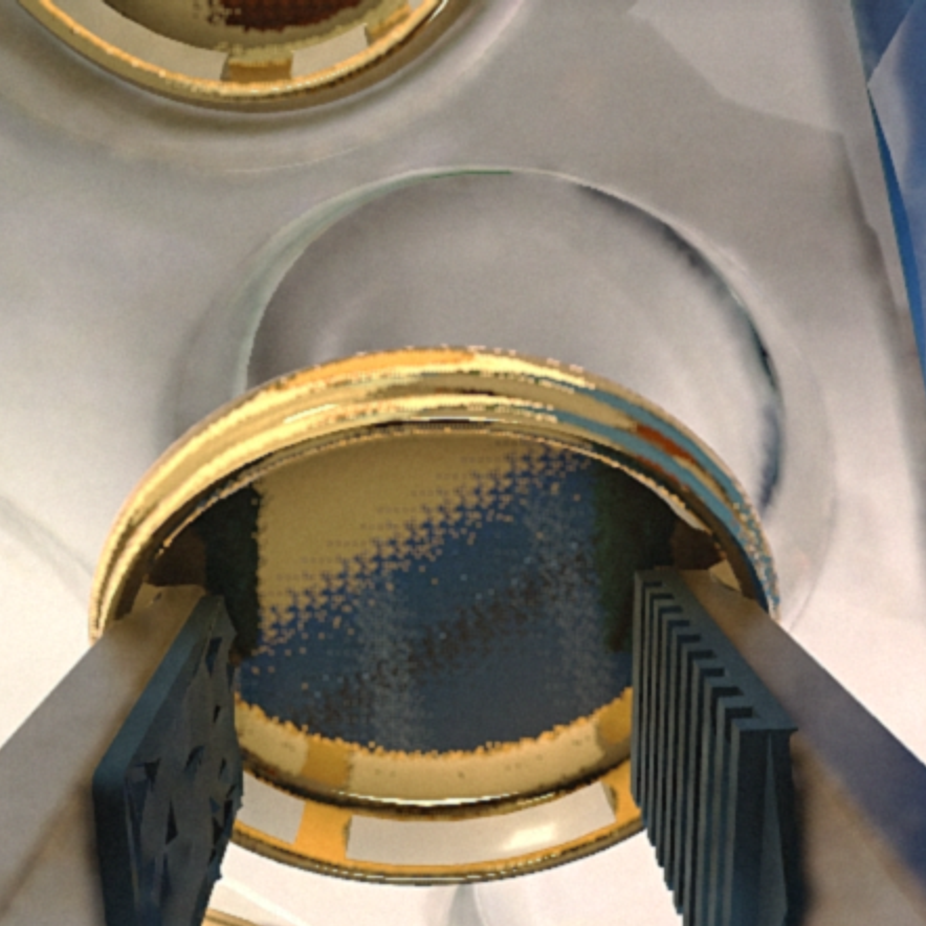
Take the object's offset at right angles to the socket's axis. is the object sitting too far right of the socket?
no
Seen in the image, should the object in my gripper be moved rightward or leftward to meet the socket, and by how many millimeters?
Rightward, 4.8 mm
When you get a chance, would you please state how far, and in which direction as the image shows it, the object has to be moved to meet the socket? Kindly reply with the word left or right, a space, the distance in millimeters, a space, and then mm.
right 4.8 mm
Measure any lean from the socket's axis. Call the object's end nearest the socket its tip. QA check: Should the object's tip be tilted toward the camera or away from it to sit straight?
The tip should be tilted 9° away from the camera.
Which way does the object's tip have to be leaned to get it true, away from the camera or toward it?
Away
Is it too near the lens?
Yes
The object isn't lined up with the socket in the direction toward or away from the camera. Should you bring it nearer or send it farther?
Farther
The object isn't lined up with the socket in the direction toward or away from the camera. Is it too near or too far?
Too near
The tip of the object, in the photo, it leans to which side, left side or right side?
left
